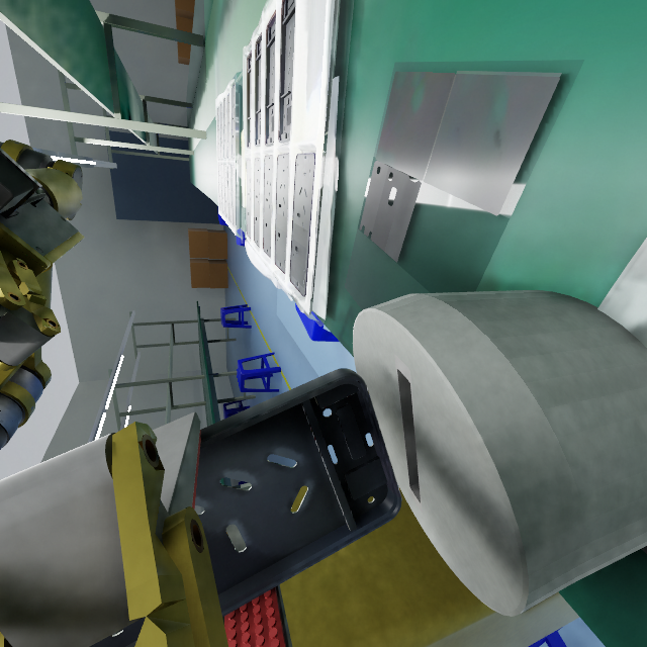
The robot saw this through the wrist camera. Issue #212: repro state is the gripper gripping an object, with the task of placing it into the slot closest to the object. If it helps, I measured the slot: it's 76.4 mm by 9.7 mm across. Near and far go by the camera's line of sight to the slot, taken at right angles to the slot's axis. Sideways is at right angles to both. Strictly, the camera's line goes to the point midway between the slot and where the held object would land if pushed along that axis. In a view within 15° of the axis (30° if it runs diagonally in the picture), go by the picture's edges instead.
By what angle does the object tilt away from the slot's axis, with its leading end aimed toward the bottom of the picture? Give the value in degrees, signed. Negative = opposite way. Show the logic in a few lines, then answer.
Leading end at (381, 439)
50 mm back along its center line: (273, 495)
If it were straight, that would be at (270, 487)
The difference has a component of 8.6 px toward the bottom of the picture
At about 2.7 px/mm, that's 8.6 / 2.7 = 3.2 mm
Its back end leans asin(3.2 / 50) = 4° that way, so its leading end points toward the top of the picture
=> -4

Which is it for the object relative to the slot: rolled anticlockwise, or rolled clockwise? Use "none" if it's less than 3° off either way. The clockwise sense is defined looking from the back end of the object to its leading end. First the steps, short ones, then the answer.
Across its leading end, its midline runs from (360, 372) to (400, 499)
Matched to the slot, that would run from (370, 381) to (390, 485)
So it's rolled about 15° anticlockwise
=> anticlockwise

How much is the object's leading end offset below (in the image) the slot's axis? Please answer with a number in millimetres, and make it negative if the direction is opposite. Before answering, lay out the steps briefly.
Leading end at (381, 439), slot at (410, 443)
Gap along the axis ≈ 10.8 mm
Pushed straight in, it lands at (403, 430)
Its miss has a component of 14.2 px toward the top of the picture
Scale that way ≈ 2.49 px/mm
Offset = 14.2 / 2.49 = 5.7 mm
=> -5.7

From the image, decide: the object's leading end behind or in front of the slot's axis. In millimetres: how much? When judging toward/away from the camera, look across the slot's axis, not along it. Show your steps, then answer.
Leading end at (381, 439), slot at (410, 443)
Gap along the axis ≈ 10.8 mm
Pushed straight in, it lands at (403, 430)
Its miss has a component of 0.1 px away from the viewer
Scale that way ≈ 0.65 px/mm
Offset = 0.1 / 0.65 = 0.2 mm
=> 0.2 mm behind

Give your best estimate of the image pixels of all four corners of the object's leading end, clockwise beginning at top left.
(356, 369), (364, 375), (405, 505), (396, 493)

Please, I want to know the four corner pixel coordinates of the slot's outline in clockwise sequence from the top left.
(396, 367), (410, 382), (420, 504), (409, 487)

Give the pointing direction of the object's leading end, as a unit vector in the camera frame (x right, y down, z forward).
[0.90, -0.37, 0.22]

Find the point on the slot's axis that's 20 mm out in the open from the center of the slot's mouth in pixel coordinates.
(367, 461)

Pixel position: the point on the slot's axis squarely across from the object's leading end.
(387, 452)
